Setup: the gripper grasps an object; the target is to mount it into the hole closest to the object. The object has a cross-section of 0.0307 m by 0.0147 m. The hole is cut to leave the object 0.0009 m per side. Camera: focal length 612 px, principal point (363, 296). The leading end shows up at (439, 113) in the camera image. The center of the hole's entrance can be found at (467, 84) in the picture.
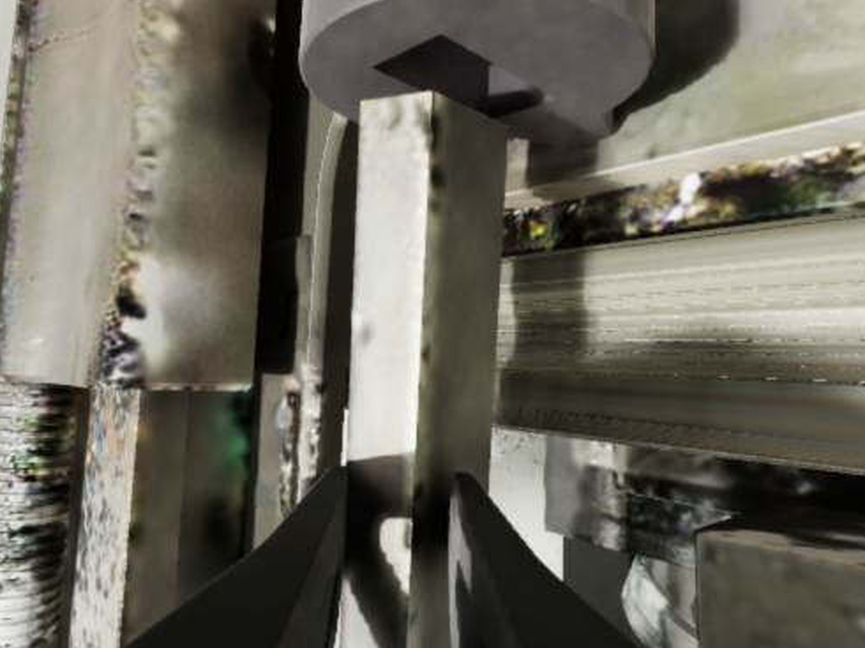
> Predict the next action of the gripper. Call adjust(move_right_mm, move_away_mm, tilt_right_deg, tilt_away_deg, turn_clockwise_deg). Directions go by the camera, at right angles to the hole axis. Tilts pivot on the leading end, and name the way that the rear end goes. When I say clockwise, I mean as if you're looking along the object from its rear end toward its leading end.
adjust(4.8, -2.1, 0, -9, -14)
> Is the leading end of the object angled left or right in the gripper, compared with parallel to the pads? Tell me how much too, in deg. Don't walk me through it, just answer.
0°
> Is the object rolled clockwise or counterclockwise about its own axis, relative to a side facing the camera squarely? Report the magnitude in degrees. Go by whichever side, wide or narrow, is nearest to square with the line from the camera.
Counterclockwise, 30°
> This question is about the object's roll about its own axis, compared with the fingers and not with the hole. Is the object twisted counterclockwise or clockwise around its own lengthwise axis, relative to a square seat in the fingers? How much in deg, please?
Counterclockwise, 33°
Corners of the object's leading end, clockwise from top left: (358, 99), (432, 89), (510, 126), (445, 132)
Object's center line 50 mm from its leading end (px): (427, 379)
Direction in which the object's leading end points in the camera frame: [0.04, -1.00, -0.07]
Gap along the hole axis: 4.8 mm
